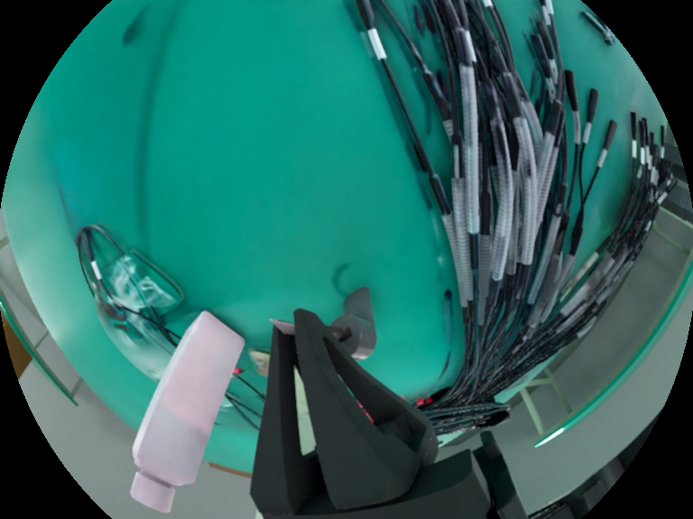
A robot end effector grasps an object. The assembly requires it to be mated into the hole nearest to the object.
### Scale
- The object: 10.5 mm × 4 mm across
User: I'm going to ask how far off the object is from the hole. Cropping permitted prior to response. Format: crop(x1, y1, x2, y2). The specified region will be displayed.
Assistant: crop(300, 280, 400, 380)
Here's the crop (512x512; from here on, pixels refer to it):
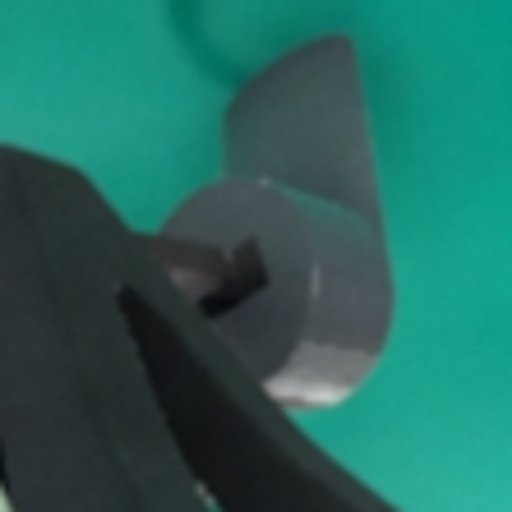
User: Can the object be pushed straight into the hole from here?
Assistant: Not yet. Swing the object's back end 2.9 deg up in the image and 16.1 deg farther from the camera, pivoting on its leading end. Then push it straight in.
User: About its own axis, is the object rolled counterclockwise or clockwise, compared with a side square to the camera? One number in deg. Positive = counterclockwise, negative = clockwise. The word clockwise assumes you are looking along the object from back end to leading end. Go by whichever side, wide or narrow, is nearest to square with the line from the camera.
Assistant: +33.5
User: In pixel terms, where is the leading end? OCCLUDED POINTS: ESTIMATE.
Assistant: (196,282)
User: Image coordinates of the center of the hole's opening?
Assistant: (221,286)
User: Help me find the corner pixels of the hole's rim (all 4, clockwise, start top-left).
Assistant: (173,287), (254,234), (271,284), (188,336)
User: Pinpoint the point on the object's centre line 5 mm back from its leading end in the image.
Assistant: (177,279)
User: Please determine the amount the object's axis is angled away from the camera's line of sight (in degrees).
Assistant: 26.1 deg
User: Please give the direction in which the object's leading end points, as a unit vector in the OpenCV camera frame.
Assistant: [0.41, 0.33, 0.85]
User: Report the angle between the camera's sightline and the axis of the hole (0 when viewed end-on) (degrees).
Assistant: 40.9 deg
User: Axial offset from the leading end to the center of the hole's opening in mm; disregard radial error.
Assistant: 4 mm
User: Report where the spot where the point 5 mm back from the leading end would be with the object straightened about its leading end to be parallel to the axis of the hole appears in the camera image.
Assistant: (167,275)
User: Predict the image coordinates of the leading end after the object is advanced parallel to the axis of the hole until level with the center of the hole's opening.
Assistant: (218,287)
